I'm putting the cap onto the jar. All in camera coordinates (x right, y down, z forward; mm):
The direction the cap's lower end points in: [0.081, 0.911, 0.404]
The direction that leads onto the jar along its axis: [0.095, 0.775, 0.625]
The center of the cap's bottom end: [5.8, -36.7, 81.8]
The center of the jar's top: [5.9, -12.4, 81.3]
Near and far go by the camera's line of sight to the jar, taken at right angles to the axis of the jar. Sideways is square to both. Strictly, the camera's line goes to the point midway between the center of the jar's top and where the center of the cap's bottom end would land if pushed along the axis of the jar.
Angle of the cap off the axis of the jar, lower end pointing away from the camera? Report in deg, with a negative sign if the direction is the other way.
-15
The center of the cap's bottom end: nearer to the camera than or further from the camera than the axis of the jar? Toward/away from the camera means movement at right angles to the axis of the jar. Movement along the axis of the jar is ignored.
further
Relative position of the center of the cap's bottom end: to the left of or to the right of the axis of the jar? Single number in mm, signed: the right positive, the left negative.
1.2
